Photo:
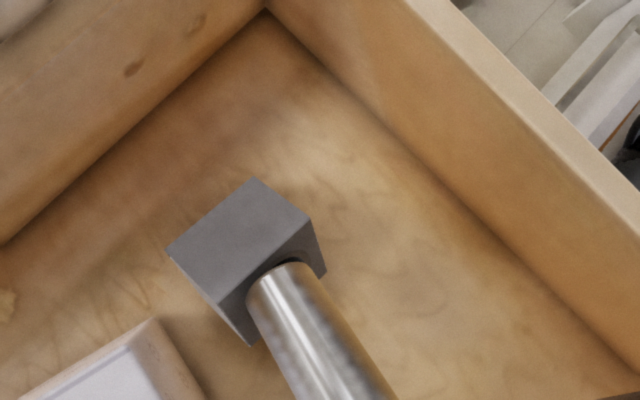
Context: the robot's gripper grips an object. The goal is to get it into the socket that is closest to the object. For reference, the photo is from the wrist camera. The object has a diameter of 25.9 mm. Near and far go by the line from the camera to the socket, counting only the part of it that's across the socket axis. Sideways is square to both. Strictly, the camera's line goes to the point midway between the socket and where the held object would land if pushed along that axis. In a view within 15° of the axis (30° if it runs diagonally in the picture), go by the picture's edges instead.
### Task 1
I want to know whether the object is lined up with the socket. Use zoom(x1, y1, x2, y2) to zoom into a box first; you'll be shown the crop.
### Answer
zoom(130, 90, 440, 400)
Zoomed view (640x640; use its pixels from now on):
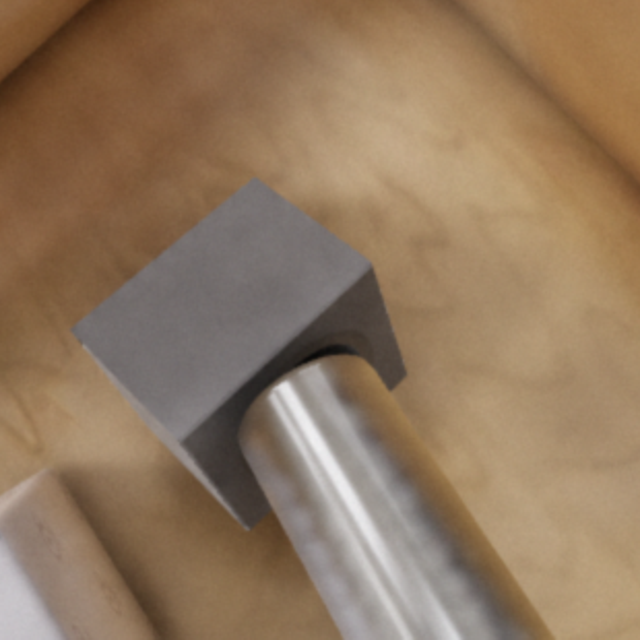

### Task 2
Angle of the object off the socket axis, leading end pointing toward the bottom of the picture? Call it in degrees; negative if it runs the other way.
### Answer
-15

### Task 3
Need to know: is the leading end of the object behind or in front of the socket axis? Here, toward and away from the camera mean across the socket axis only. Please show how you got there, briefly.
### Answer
Leading end at x=303, y=401, socket at x=309, y=404
Gap along the axis ≈ 6.1 mm
Pushed straight in, it lands at x=280, y=381
Its miss has a component of 37.4 px toward the viewer
Scale that way ≈ 2.82 px/mm
Offset = 37.4 / 2.82 = 13.3 mm
Final answer: In front
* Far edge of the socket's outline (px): x=334, y=427
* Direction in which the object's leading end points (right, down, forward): [-0.51, -0.67, 0.54]
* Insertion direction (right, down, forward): [-0.70, -0.48, 0.53]
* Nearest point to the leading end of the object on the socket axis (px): x=331, y=424
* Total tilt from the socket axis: 15°
